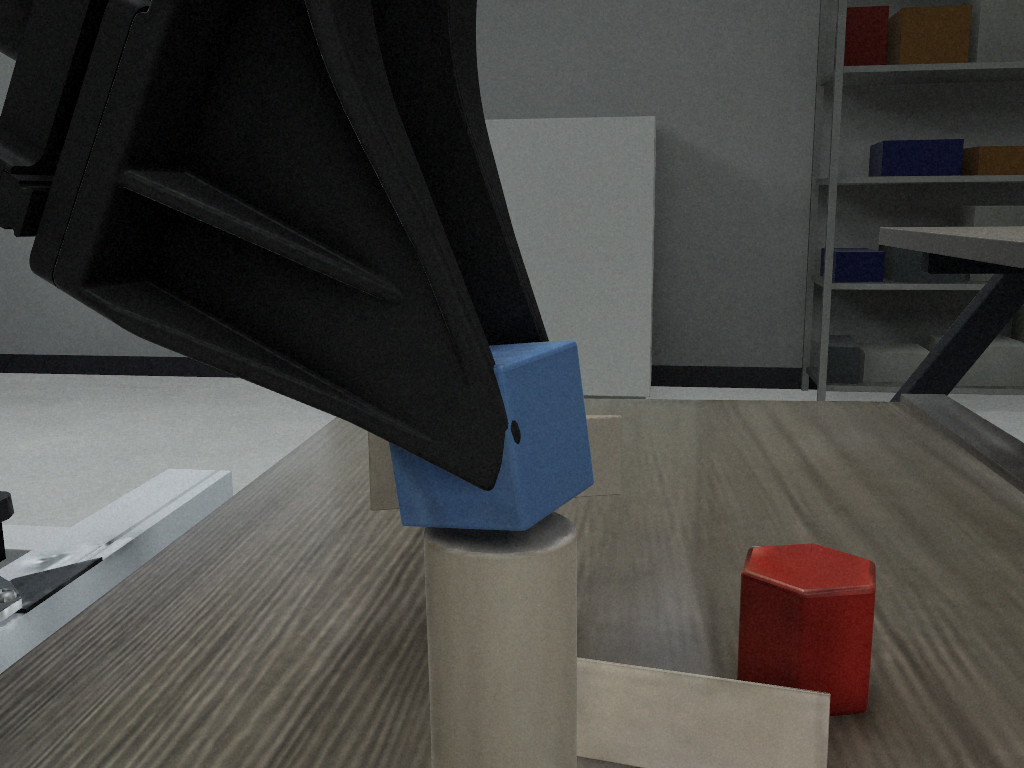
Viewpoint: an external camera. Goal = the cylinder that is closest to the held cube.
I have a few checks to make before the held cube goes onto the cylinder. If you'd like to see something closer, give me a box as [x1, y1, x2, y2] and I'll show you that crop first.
[340, 380, 620, 660]
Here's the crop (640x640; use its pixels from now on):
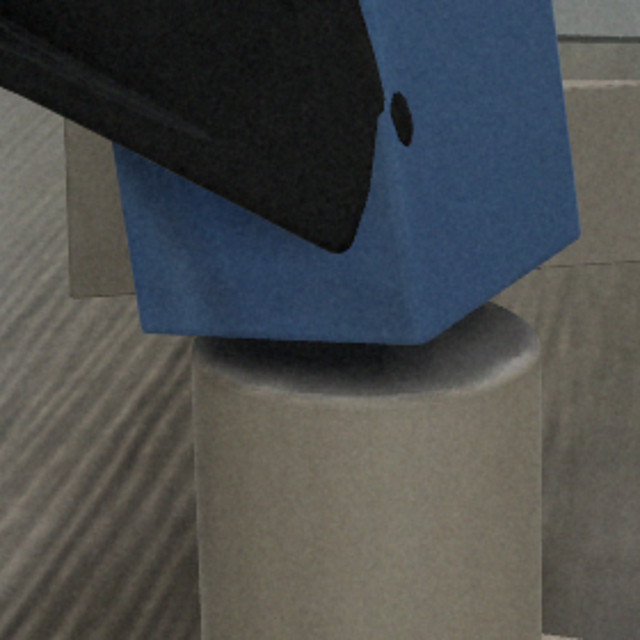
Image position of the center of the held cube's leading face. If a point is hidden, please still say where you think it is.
(368, 284)
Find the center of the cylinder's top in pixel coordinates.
(366, 334)
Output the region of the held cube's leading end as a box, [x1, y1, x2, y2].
[135, 233, 586, 348]
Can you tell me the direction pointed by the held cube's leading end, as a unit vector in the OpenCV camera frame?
[0.13, 0.98, 0.15]
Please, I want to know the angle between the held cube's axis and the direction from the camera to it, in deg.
74°
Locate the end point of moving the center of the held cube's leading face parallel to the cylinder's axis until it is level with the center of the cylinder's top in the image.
(368, 331)
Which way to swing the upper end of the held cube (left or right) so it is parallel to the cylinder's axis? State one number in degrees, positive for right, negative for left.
7
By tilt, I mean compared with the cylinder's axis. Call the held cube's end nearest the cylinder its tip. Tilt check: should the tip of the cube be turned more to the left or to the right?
left
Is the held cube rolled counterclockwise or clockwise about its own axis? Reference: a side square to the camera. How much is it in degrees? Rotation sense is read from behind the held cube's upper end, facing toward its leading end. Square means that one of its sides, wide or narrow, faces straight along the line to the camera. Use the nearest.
clockwise, 32°
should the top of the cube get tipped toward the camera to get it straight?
yes
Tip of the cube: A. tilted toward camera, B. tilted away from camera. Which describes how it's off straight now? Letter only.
A
